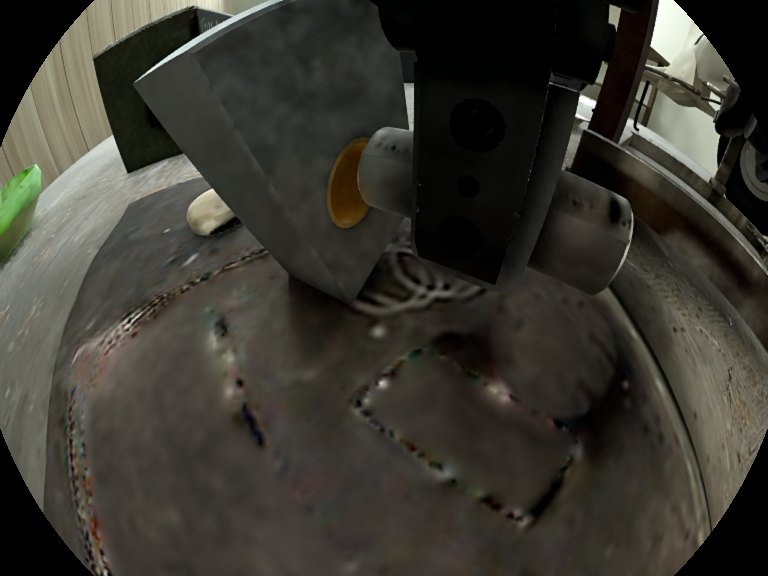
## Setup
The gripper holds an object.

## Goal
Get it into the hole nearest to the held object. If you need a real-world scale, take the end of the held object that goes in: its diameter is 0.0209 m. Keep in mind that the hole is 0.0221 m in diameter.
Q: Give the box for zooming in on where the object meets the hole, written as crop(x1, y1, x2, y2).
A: crop(210, 0, 660, 450)
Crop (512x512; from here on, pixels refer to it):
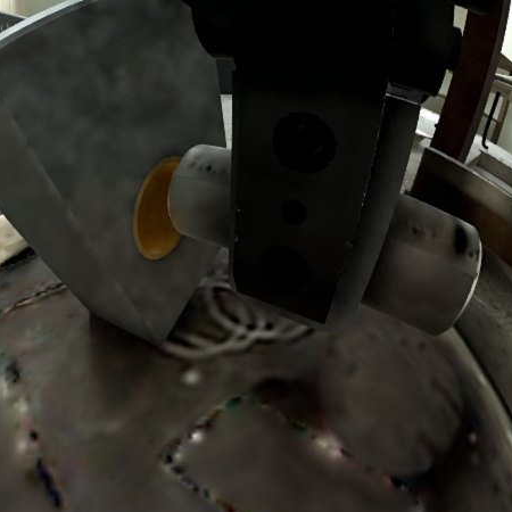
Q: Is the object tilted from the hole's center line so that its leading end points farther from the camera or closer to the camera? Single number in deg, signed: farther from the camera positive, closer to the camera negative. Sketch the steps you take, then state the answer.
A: If it were straight, the object would be seen about 62° from end-on
It's seen about 61° from end-on
Its back end leans 62 - 61 = 1° closer to the camera, so its leading end points farther from the camera
Answer: 1
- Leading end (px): (191, 189)
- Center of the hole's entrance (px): (167, 208)
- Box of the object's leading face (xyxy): [164, 143, 213, 233]
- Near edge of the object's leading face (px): (166, 181)
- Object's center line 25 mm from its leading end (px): (300, 219)
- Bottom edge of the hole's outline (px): (155, 254)
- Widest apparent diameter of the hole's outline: 94 px
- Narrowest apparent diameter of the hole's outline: 50 px
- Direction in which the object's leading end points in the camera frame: [-0.86, -0.38, 0.34]
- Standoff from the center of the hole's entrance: 4.6 mm
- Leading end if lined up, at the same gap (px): (184, 213)
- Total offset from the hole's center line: 5.8 mm
